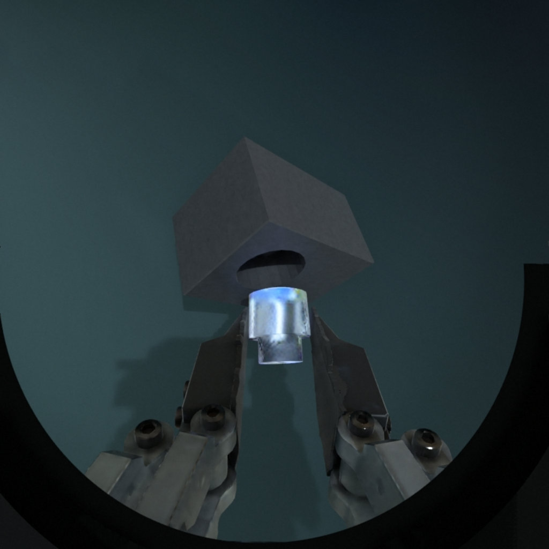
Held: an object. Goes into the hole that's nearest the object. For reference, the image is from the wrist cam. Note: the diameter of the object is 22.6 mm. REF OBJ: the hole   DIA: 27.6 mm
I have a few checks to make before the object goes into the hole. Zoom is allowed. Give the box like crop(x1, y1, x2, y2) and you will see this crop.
crop(130, 260, 320, 450)
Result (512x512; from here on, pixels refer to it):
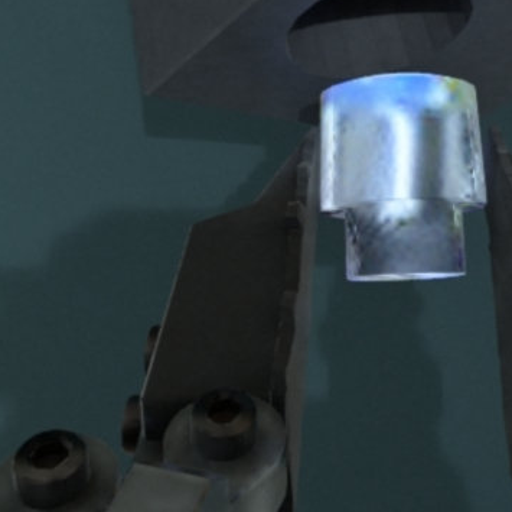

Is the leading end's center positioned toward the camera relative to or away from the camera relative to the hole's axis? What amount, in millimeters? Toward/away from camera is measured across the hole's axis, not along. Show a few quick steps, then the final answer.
Leading end at (397, 87), hole at (380, 29)
Gap along the axis ≈ 8.6 mm
Pushed straight in, it lands at (383, 36)
Its miss has a component of 7.3 px away from the camera
Scale that way ≈ 3.37 px/mm
Offset = 7.3 / 3.37 = 2.2 mm
So: away, 2.2 mm

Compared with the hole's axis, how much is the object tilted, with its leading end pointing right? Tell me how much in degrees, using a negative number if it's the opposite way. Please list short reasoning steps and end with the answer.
Leading end at (397, 87)
20 mm back along its center line: (404, 230)
If it were straight, that would be at (434, 219)
The difference has a component of 32.1 px left
At about 7.46 px/mm, that's 32.1 / 7.46 = 4.3 mm
Its tail end leans asin(4.3 / 20) = 12° that way, so its leading end points right
So: +12

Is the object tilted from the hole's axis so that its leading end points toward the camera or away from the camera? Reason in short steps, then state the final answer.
If it were straight, the object would be seen about 64° from end-on
It's seen about 76° from end-on
Its tail end leans 76 - 64 = 12° away from the camera, so its leading end points toward the camera
So: toward

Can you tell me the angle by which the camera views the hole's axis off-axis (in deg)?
61°

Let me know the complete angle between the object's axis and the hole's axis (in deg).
17°
